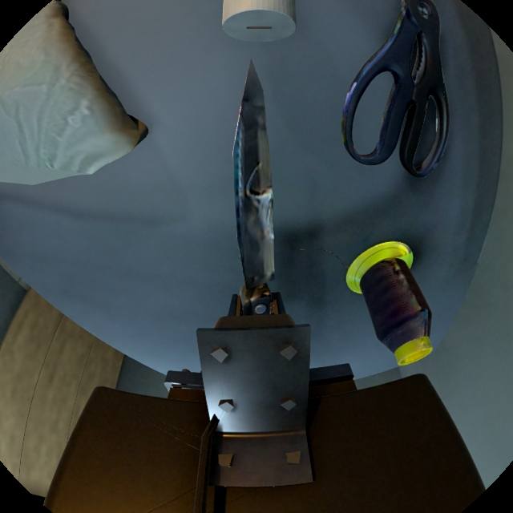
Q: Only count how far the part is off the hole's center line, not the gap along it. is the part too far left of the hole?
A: yes
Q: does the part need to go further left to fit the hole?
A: no
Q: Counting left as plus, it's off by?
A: 3.7 mm
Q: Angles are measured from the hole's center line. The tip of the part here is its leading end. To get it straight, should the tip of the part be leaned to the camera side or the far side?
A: Lean it 4° to the far side.
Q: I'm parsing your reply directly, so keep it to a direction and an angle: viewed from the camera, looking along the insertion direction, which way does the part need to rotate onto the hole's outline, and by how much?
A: counterclockwise 13°
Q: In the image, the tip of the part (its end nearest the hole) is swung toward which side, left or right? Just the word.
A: left
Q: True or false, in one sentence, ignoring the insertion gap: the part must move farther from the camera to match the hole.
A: False, it must not move farther from the camera.
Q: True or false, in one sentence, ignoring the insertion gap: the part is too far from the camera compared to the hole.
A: True, it is too far from the camera.
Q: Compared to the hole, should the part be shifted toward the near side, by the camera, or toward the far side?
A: Toward the near side, 2.2 mm.
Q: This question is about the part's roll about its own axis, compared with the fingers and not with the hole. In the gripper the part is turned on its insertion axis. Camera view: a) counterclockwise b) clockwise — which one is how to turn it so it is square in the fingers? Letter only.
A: a
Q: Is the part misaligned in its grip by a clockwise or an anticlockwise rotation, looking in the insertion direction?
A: Clockwise
